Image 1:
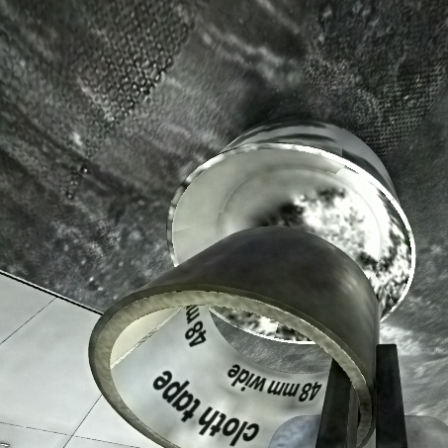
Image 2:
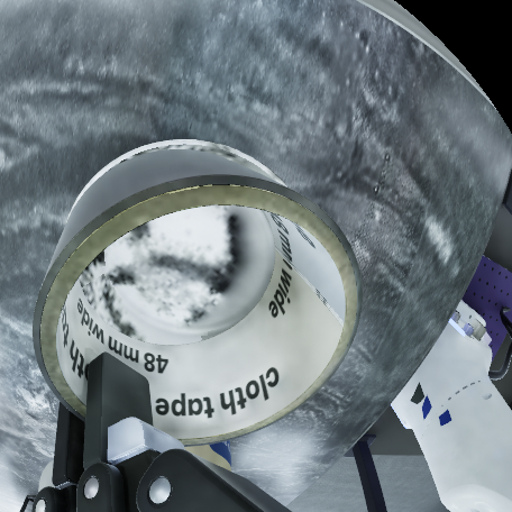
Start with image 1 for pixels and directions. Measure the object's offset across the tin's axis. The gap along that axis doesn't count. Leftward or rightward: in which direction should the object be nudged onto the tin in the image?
Rightward

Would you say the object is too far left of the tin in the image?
Yes

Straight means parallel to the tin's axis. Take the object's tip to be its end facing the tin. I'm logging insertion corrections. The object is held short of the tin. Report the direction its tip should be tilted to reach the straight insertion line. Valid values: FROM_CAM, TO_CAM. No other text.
TO_CAM

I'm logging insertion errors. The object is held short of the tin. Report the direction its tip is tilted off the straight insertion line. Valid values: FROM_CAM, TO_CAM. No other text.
FROM_CAM

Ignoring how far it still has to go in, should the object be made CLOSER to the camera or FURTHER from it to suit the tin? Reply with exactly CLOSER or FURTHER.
CLOSER

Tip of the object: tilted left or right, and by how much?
Right by 10°

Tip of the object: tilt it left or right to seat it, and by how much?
Left by 10°
